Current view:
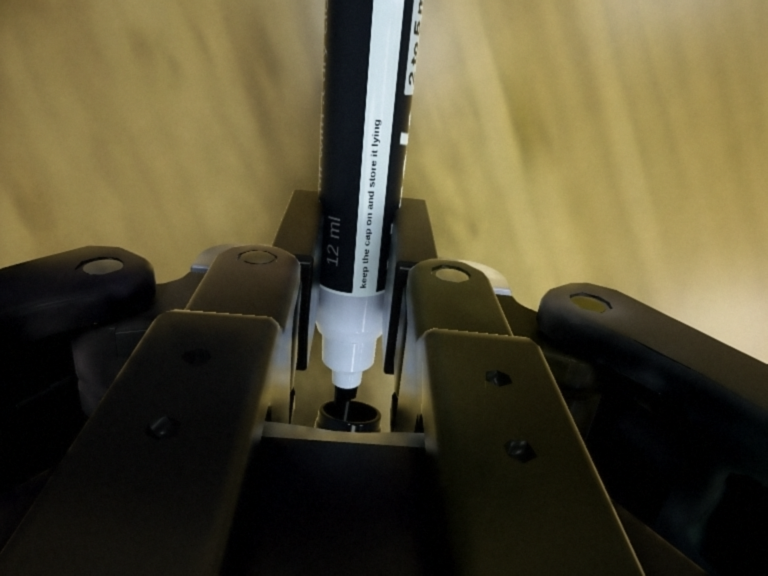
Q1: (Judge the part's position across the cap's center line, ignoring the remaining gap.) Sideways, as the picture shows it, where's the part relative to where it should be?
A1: Too far left
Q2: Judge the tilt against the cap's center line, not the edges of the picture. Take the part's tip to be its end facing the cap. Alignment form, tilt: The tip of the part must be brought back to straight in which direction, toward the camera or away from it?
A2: The tip must be brought back 14° toward the camera.
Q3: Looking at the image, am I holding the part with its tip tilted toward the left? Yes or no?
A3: No
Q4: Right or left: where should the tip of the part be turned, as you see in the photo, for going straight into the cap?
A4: left
